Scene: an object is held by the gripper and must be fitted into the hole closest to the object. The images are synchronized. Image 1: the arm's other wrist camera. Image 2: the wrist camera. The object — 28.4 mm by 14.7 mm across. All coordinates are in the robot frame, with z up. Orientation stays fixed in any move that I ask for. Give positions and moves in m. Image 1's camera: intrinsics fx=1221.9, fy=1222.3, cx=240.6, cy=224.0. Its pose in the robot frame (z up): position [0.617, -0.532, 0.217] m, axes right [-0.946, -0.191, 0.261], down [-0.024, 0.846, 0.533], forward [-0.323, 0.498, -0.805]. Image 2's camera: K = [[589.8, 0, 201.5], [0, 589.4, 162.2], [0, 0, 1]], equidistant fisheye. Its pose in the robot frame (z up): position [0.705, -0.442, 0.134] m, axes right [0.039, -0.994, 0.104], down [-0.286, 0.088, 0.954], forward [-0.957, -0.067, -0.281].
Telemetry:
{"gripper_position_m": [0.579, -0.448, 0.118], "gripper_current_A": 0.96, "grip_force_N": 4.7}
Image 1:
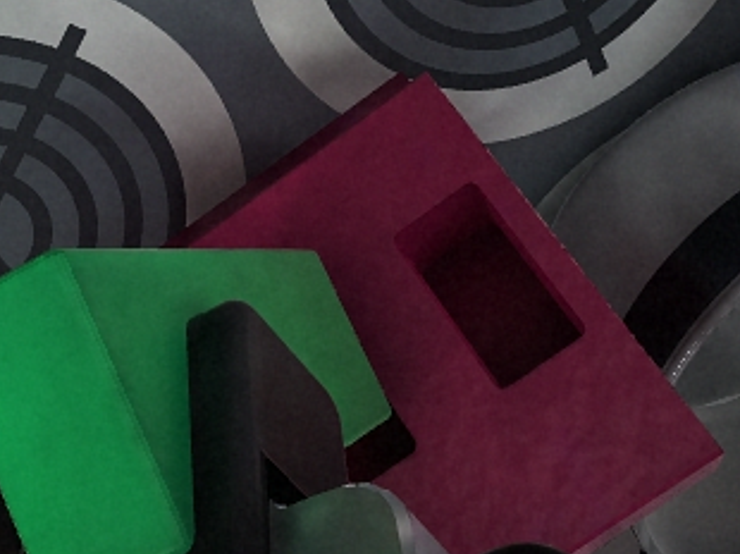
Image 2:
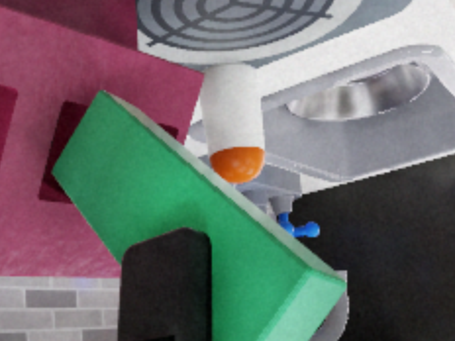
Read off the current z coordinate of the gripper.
0.118
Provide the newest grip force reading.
4.7 N
